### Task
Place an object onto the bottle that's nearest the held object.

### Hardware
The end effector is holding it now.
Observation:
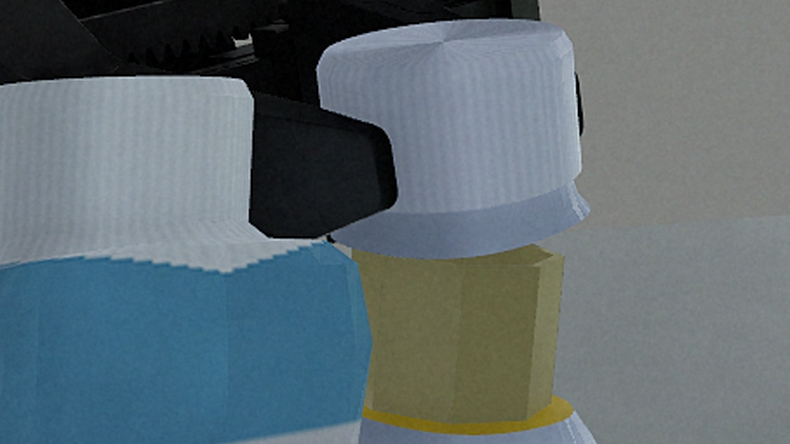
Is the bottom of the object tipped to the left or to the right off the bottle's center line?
Right
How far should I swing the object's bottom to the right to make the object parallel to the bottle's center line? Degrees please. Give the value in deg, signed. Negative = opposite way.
-10
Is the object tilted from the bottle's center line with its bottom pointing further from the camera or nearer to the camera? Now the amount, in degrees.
Further, 8°
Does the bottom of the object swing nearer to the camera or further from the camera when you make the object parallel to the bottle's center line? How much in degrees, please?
Nearer, 8°
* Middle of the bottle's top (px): (459, 248)
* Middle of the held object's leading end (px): (460, 219)
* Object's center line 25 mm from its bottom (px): (443, 51)
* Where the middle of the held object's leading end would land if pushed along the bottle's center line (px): (458, 248)
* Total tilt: 13°
